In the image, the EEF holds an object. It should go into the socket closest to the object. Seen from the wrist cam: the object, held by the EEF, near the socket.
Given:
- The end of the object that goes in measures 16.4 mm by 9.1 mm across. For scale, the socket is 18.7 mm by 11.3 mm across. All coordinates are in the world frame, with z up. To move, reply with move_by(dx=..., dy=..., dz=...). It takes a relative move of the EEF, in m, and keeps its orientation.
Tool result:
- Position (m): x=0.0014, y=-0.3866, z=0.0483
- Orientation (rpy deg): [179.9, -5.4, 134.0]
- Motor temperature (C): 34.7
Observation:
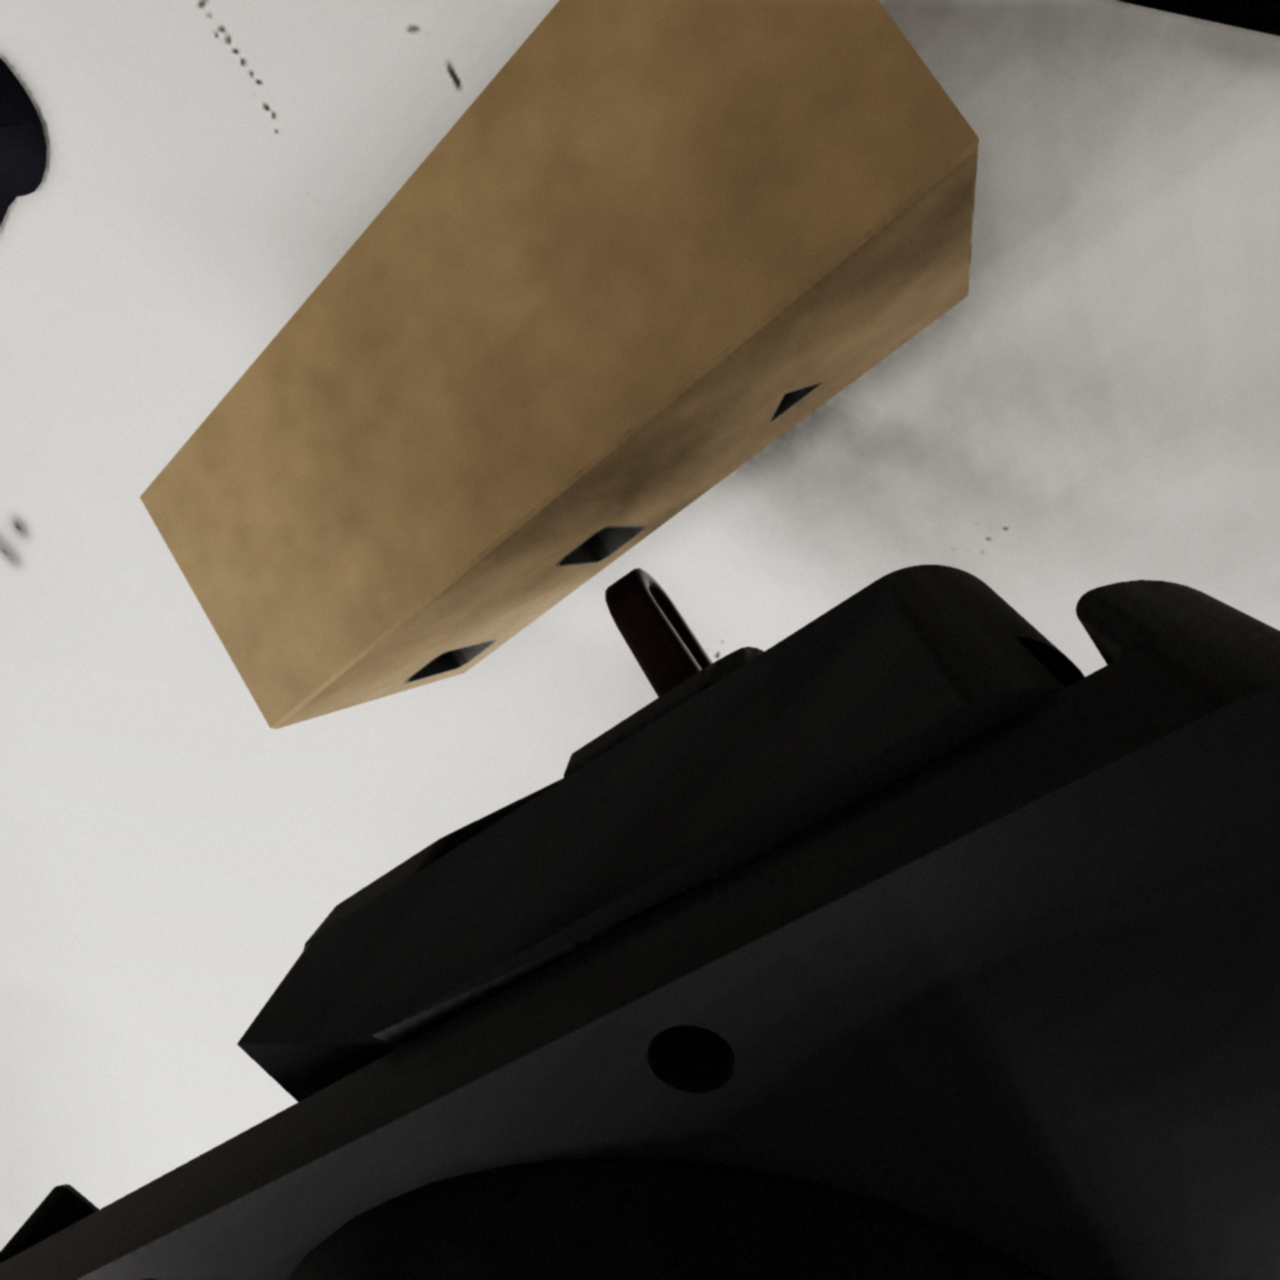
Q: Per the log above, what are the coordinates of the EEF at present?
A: x=0.0014, y=-0.3866, z=0.0483

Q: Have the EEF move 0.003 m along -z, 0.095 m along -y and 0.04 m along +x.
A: move_by(dx=0.0400, dy=-0.0950, dz=-0.0030)
